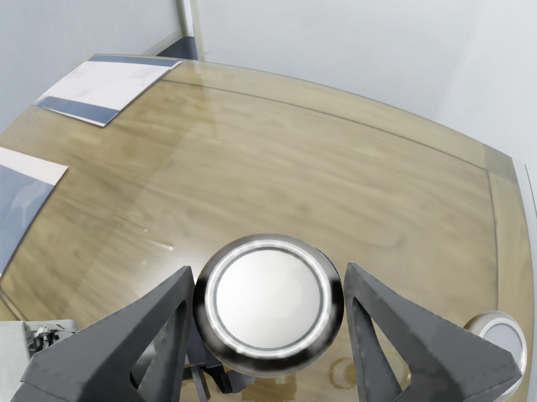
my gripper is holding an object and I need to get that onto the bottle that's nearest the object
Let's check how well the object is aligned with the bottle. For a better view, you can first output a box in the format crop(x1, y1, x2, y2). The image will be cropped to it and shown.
crop(110, 142, 370, 402)
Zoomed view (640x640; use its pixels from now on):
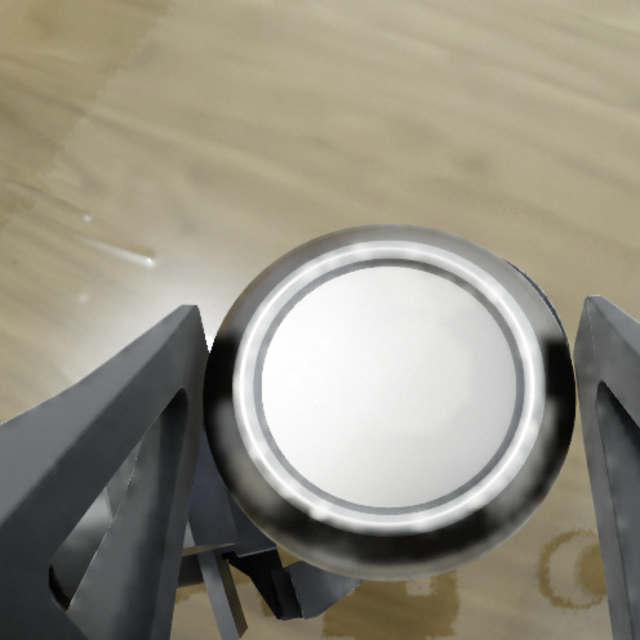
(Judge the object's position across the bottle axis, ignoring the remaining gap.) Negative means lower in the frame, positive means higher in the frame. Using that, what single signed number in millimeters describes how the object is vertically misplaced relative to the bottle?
-15 mm
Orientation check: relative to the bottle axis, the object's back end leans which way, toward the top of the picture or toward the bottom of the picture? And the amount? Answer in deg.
0 degrees
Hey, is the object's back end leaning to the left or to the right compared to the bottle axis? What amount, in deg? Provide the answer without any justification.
1 degree left
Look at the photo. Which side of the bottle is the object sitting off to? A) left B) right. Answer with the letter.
A
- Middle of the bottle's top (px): [438, 360]
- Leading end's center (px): [389, 398]
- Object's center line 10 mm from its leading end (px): [388, 384]
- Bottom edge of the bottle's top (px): [441, 496]
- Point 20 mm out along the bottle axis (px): [445, 330]
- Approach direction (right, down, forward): [0.00, 0.57, 0.82]
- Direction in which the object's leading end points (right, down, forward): [0.01, 0.57, 0.82]
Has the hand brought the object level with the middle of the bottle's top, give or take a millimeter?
No
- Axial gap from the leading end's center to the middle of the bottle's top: 26 mm
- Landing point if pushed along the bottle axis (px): [389, 427]
